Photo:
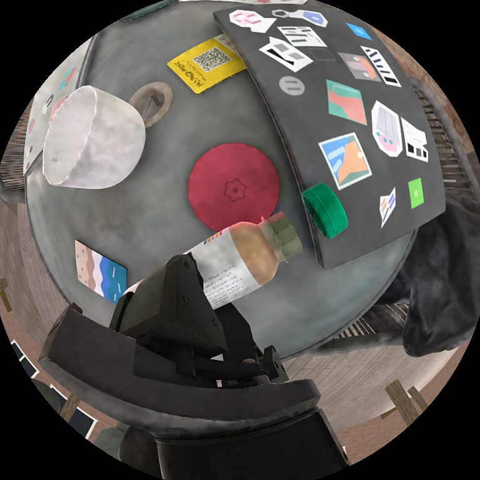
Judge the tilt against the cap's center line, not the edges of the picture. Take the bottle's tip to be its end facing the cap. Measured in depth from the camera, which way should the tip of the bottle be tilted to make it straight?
Toward the camera
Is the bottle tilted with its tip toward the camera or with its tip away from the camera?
It's tilted 10° with its tip away from the camera.
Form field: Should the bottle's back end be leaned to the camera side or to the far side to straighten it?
The back end should be leaned 10° to the far side.
